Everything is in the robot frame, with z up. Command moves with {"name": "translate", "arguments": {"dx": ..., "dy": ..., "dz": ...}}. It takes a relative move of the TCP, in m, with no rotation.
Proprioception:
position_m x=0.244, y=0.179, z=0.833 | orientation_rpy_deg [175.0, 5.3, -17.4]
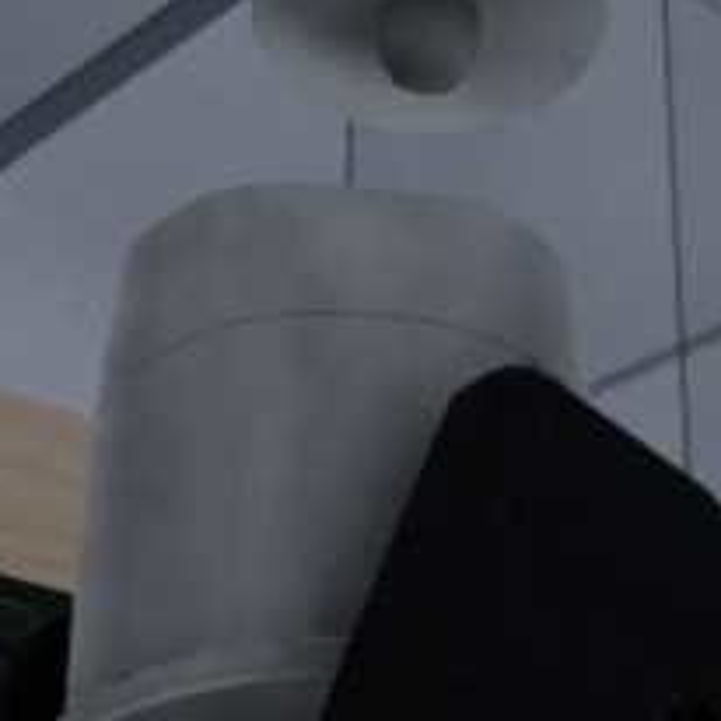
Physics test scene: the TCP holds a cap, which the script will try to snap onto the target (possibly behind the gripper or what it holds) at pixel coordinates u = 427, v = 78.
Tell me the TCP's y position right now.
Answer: 0.179
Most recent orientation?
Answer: [175.0, 5.3, -17.4]
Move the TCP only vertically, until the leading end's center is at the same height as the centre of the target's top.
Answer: {"name": "translate", "arguments": {"dx": 0.000, "dy": 0.000, "dz": -0.016}}
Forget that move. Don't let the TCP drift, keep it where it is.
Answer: {"name": "translate", "arguments": {"dx": 0.000, "dy": 0.000, "dz": 0.000}}
